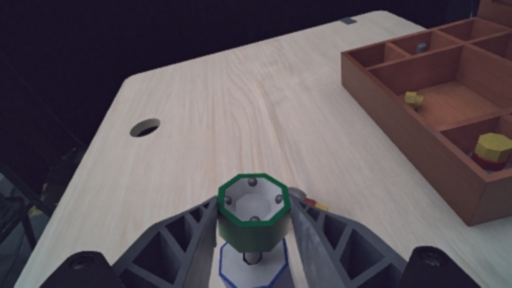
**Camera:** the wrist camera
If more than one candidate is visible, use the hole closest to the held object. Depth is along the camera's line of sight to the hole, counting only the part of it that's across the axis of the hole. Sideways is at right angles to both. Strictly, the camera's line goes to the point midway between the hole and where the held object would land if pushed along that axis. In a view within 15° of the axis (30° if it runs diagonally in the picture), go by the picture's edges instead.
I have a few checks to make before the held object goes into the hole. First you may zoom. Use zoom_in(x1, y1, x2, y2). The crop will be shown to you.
zoom_in(190, 188, 290, 288)
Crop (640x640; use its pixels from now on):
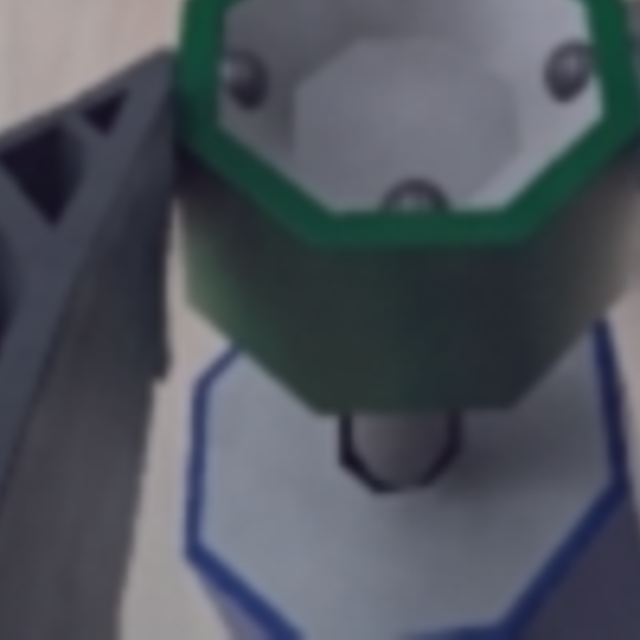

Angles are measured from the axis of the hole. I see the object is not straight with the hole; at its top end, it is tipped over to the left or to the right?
It is tipped to the right.

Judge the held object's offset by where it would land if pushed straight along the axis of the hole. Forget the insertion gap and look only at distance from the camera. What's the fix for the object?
Move it away from the camera.

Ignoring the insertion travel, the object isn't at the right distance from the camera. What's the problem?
It's too close to the camera.
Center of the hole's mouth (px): (401, 430)
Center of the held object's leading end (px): (399, 455)
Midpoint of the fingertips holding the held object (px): (406, 152)
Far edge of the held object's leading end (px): (385, 421)
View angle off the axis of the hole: 32 deg
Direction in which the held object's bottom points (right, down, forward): [-0.02, 0.81, 0.58]
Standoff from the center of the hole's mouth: 1.3 mm
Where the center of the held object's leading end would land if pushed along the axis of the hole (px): (402, 463)
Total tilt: 13 deg
